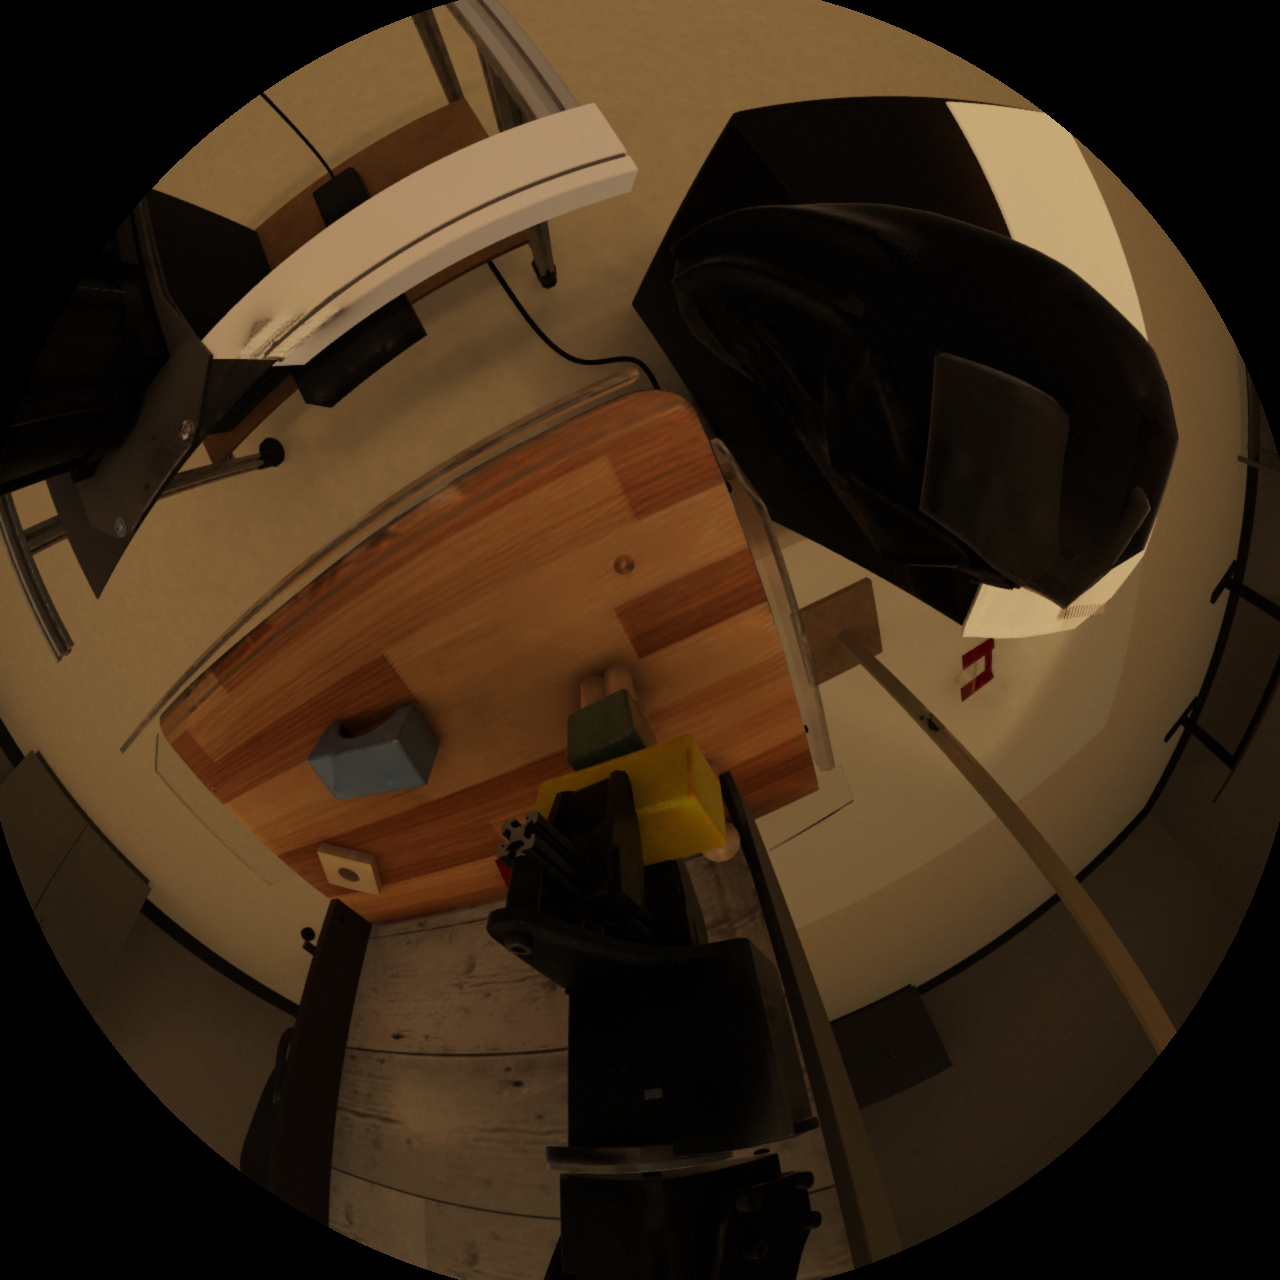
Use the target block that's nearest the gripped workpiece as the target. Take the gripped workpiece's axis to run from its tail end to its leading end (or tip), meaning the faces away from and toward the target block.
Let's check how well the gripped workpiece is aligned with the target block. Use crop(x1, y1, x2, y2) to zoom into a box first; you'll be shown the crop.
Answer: crop(510, 650, 820, 960)
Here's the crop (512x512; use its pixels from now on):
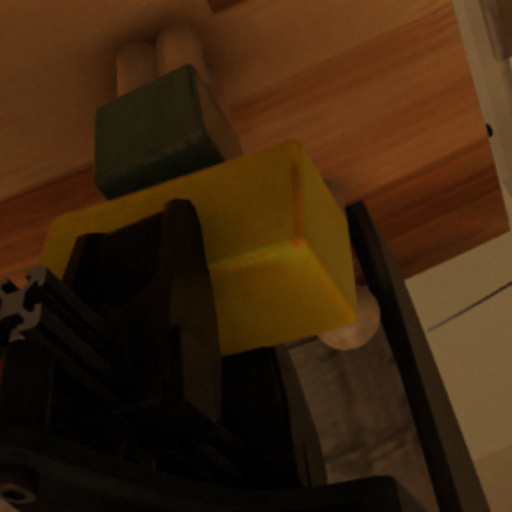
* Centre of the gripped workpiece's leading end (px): (196, 220)
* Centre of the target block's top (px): (177, 199)
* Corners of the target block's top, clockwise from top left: (90, 183), (205, 131), (259, 213), (153, 258)
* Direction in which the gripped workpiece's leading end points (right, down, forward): [0.04, -0.49, 0.87]
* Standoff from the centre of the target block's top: 8 mm
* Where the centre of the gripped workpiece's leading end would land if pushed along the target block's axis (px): (193, 197)
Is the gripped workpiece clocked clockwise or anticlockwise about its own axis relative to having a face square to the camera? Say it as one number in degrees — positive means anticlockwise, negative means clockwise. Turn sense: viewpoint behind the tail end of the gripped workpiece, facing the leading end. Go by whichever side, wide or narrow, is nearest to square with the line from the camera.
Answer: 31
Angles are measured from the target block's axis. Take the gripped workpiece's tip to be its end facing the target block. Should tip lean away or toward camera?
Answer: away
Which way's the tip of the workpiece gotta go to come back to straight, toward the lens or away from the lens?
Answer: Away
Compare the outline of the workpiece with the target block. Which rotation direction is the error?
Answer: Counterclockwise
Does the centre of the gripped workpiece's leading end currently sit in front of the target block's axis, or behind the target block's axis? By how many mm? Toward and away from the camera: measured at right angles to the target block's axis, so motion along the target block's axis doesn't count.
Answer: 0 mm
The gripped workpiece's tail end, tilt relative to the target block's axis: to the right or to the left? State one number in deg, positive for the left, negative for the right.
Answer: 10
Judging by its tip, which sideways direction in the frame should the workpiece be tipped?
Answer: Left
